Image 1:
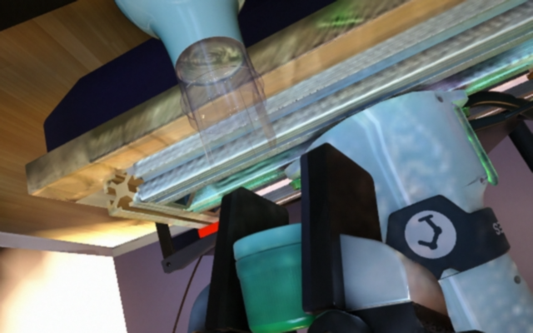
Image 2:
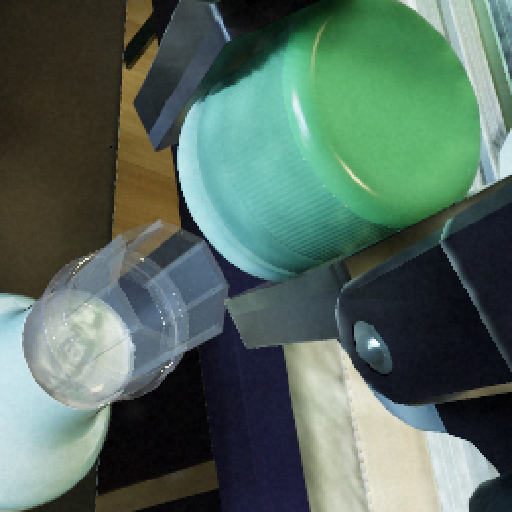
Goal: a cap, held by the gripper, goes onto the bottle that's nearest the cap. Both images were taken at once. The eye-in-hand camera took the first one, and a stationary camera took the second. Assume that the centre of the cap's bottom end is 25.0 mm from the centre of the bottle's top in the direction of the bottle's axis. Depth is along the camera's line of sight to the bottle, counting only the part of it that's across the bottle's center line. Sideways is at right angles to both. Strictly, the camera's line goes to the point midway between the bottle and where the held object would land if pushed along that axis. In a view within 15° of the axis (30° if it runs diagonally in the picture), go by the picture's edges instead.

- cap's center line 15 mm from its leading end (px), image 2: (358, 125)
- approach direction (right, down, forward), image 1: [-0.33, -0.89, 0.33]
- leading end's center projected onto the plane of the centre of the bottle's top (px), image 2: (162, 261)
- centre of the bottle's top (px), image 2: (171, 283)
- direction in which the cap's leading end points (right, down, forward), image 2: [-0.40, 0.17, 0.90]
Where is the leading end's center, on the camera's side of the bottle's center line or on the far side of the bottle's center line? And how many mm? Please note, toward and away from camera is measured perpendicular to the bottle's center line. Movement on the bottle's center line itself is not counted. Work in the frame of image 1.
1.9 mm to the camera's side
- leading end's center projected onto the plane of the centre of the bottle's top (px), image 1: (252, 147)
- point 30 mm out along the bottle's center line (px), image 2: (309, 186)
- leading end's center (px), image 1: (284, 234)
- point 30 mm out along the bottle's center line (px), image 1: (279, 259)
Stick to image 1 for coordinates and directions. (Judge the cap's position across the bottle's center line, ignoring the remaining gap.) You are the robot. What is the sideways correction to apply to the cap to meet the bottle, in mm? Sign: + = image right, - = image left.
-3.0 mm
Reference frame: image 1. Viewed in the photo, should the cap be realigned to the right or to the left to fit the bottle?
Left
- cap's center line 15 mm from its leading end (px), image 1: (297, 297)
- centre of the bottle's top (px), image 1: (243, 153)
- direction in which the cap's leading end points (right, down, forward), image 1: [-0.20, -0.92, 0.34]
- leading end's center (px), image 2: (269, 179)
